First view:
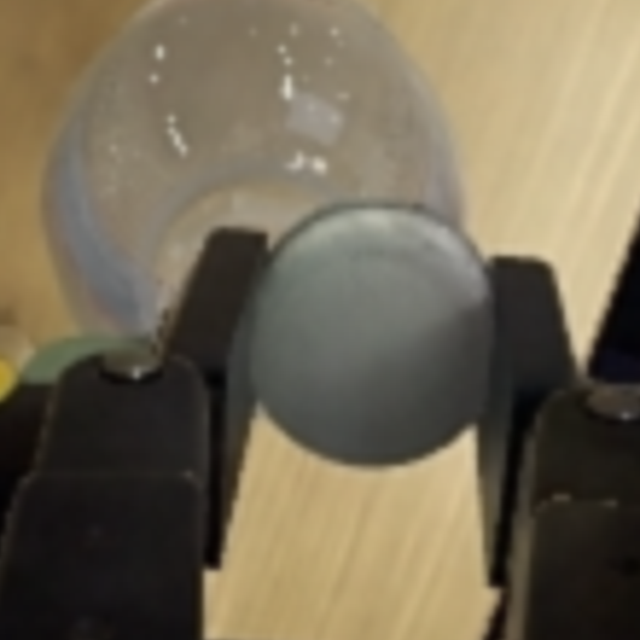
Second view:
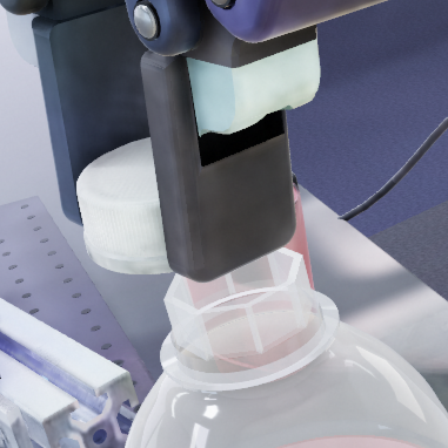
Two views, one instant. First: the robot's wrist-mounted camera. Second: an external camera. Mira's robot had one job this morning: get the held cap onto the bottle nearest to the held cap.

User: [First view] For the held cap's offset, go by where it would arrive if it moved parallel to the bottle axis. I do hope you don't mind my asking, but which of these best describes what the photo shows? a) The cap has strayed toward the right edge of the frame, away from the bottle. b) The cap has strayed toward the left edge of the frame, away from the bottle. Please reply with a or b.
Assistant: a
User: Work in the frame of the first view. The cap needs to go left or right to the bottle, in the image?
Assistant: Left
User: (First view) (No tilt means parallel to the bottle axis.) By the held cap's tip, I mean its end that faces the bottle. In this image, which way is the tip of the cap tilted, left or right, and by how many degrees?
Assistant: Right, 5 degrees
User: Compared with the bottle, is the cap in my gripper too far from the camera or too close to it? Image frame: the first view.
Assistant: It's too far from the camera.
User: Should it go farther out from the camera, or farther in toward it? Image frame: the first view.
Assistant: Farther in toward the camera, 1.5 mm.
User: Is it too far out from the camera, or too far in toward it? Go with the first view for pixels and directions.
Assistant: Too far out from the camera, 1.5 mm.
